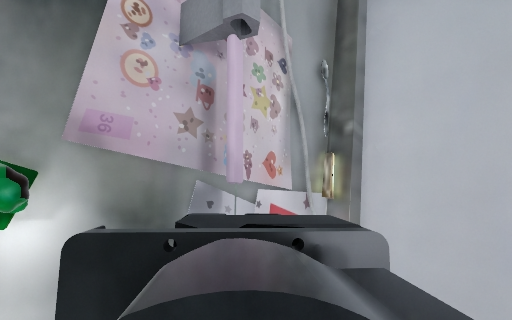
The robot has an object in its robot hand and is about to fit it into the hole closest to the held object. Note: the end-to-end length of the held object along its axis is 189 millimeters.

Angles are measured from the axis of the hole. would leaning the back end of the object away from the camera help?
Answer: yes
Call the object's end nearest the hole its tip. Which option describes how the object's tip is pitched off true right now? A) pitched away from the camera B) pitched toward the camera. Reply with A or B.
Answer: A
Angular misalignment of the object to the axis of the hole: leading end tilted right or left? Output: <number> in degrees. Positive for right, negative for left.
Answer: -0.2
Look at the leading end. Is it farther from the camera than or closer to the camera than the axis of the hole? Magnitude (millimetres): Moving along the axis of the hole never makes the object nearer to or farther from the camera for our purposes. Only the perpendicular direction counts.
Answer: 2.5 mm farther
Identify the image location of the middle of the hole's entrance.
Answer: [241, 27]
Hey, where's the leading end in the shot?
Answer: [235, 38]
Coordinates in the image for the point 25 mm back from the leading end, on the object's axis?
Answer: [234, 70]
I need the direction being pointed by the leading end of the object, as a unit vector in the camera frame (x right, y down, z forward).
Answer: [0.00, -0.99, 0.14]
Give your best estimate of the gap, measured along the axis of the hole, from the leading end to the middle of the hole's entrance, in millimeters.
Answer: 7.7
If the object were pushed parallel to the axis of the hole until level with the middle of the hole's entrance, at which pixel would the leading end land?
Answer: [235, 29]
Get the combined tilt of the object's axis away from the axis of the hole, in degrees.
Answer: 1.8
